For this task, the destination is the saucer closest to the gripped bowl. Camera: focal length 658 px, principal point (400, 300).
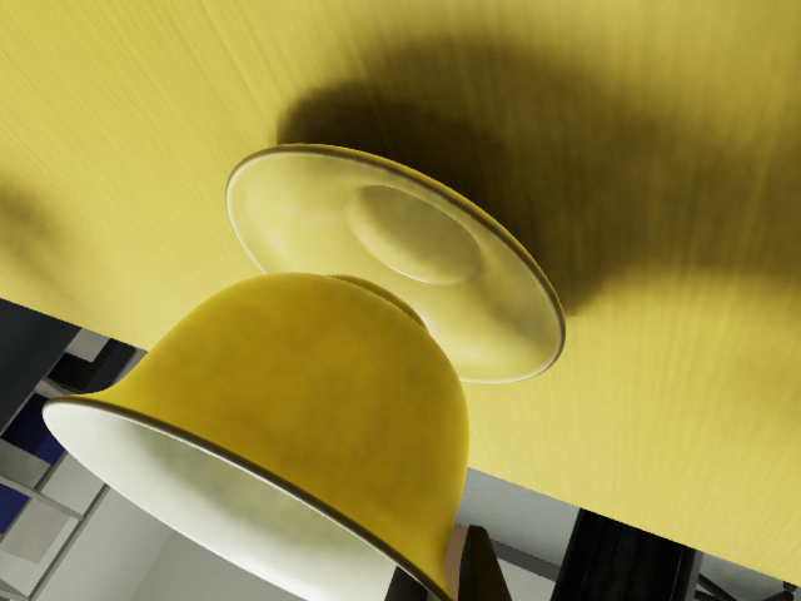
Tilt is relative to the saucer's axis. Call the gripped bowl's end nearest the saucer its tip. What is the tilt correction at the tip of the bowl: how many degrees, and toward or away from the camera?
6° toward the camera
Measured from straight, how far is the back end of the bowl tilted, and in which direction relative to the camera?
6°, toward the camera
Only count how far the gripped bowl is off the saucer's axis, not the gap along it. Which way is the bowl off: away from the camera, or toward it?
toward
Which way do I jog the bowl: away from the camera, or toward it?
away
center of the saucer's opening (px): (385, 286)
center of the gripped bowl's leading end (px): (368, 319)
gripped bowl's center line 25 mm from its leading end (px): (321, 405)
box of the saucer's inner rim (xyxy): [231, 156, 554, 380]
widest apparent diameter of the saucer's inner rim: 357 px
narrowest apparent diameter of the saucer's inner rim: 163 px
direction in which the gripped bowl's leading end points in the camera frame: [0.39, -0.75, 0.53]
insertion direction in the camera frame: [0.42, -0.80, 0.44]
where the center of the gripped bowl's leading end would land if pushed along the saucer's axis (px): (392, 275)
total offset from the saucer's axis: 8 mm
